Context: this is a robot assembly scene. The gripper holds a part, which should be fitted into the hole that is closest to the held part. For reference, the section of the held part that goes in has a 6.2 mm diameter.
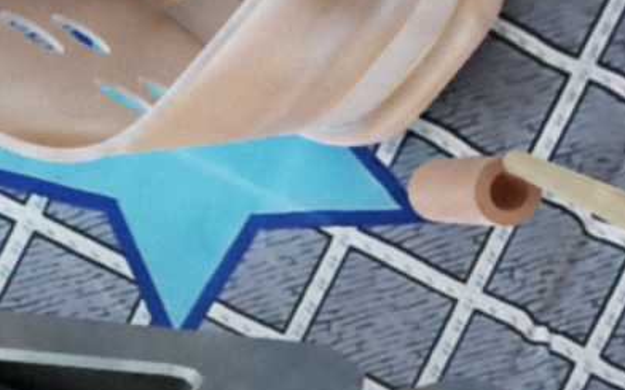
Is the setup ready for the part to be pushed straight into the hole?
Not yet. Swing the part's rear end 10° up in the image and 4° away from the camera, pivoting on its leading end. Shift the part 7.2 mm down in the image. Then push it straight in.

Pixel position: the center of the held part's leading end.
(513, 160)

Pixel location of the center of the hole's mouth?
(509, 191)

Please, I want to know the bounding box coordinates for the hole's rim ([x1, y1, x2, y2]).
[489, 170, 528, 211]

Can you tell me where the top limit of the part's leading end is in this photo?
(514, 148)

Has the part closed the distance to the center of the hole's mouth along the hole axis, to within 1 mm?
Yes

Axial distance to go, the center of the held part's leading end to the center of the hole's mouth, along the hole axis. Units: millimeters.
0.9 mm

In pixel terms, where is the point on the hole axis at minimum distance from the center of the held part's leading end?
(510, 191)

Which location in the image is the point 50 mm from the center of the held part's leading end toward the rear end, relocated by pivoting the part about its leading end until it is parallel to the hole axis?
(616, 156)

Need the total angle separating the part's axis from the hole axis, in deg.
10°
